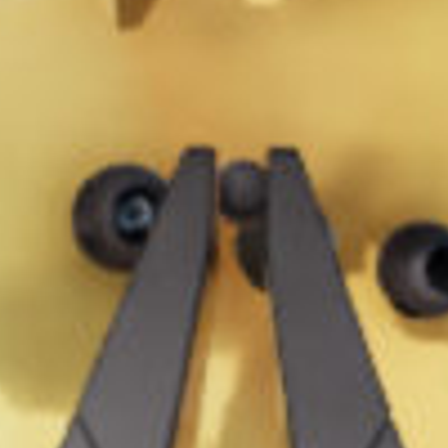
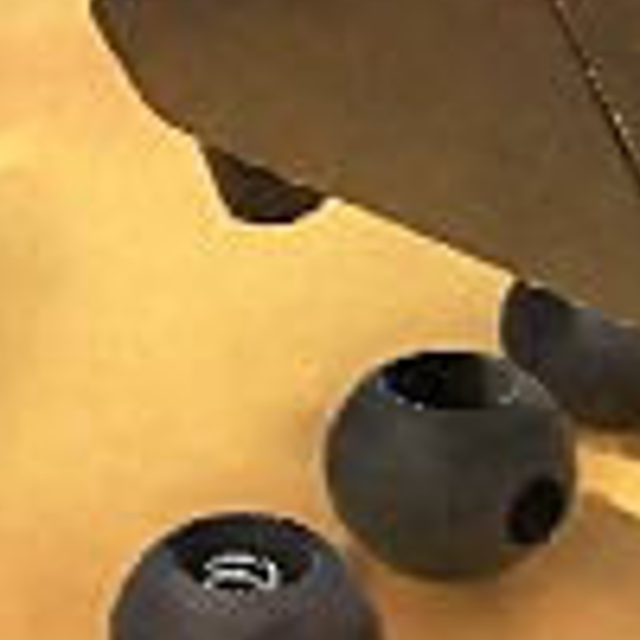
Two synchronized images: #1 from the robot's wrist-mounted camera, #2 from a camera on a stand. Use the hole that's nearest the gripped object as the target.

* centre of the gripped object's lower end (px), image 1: (245, 203)
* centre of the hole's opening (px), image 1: (139, 214)
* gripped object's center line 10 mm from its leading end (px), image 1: (243, 190)
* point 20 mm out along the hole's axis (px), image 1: (182, 206)
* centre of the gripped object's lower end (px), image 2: (281, 187)
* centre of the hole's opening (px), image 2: (243, 551)
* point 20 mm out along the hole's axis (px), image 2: (237, 274)
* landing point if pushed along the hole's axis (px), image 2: (285, 490)
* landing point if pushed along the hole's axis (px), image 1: (190, 212)
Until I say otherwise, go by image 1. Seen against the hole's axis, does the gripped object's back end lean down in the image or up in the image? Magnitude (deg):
up, 10.2°
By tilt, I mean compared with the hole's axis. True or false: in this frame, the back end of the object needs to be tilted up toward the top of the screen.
False
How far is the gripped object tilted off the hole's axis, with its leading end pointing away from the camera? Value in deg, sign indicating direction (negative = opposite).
23.4
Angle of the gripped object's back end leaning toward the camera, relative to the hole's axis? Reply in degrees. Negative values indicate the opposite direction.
23.4
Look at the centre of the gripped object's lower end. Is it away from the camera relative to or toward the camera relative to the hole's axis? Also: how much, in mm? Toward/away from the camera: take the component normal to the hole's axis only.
away, 9 mm
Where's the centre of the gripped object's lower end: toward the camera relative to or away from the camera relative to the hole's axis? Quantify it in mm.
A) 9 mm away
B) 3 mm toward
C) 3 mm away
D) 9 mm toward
A
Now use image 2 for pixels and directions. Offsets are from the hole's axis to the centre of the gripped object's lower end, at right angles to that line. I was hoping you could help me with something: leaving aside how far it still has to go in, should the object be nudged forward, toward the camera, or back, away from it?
forward
